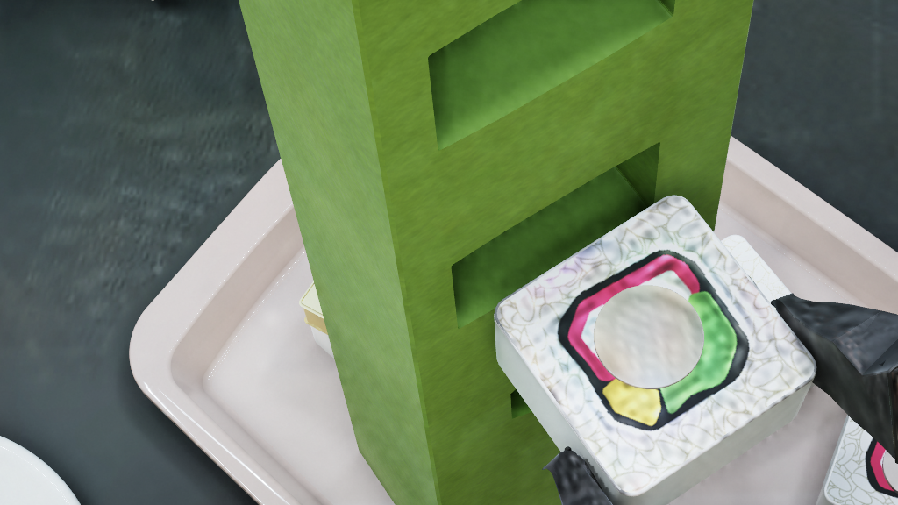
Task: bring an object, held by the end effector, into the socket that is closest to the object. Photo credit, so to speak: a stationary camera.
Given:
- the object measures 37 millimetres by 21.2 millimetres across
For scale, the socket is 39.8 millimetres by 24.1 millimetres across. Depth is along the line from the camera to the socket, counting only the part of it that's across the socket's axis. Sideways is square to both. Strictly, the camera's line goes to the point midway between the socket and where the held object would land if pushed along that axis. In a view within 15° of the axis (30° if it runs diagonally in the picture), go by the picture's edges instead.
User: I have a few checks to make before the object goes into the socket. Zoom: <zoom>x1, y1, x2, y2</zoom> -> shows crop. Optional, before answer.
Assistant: <zoom>310, 25, 790, 505</zoom>
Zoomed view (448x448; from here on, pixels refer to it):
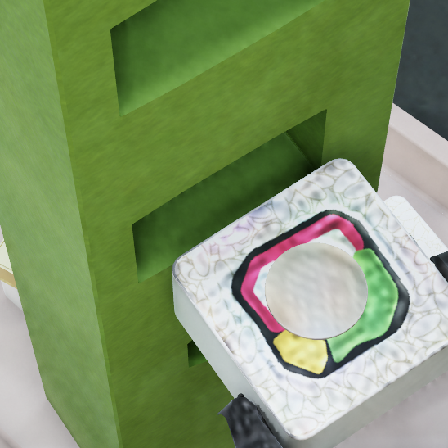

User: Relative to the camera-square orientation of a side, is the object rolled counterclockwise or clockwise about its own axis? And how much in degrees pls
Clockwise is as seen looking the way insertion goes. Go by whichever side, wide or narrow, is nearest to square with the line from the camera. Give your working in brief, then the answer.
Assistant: Across its leading end, its midline runs from (168, 284) to (337, 176)
Square to the camera, that would run from (171, 291) to (336, 167)
So it's rolled about 15° clockwise
Final answer: 15 degrees clockwise

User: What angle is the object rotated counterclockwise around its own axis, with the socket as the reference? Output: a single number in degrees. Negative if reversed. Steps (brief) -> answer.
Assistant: Across its leading end, its midline runs from (168, 284) to (337, 176)
Matched to the socket, that would run from (168, 282) to (337, 178)
So it's rolled about 2° counterclockwise
Final answer: 2

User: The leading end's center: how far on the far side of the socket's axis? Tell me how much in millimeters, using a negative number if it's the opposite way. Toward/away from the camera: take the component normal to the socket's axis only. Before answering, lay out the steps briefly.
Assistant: Leading end at (254, 229), socket at (230, 197)
Gap along the axis ≈ 6.1 mm
Pushed straight in, it lands at (234, 204)
Its miss has a component of 7.3 px away from the camera
Scale that way ≈ 2.25 px/mm
Offset = 7.3 / 2.25 = 3.2 mm
Final answer: 3.2

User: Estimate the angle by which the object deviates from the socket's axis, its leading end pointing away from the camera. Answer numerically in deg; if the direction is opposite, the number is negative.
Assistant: -5

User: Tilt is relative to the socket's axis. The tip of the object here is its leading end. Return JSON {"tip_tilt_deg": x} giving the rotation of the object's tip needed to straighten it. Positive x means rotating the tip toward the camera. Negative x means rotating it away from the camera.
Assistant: {"tip_tilt_deg": -5}

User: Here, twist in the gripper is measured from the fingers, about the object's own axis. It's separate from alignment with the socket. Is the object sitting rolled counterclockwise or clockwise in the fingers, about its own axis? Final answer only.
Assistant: clockwise

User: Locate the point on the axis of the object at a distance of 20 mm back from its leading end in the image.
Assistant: (321, 319)

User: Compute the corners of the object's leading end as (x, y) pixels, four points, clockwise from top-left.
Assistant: (167, 263), (342, 152), (333, 199), (169, 303)

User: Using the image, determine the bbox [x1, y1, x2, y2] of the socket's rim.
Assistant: [131, 105, 327, 285]

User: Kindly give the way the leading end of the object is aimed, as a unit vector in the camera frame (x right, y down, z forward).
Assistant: [-0.55, -0.76, 0.35]

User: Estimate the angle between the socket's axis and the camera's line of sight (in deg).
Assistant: 67

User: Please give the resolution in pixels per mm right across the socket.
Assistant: 5.7

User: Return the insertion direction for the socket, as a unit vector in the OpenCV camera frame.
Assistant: [-0.54, -0.73, 0.43]

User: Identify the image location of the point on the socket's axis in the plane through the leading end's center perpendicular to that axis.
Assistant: (250, 223)
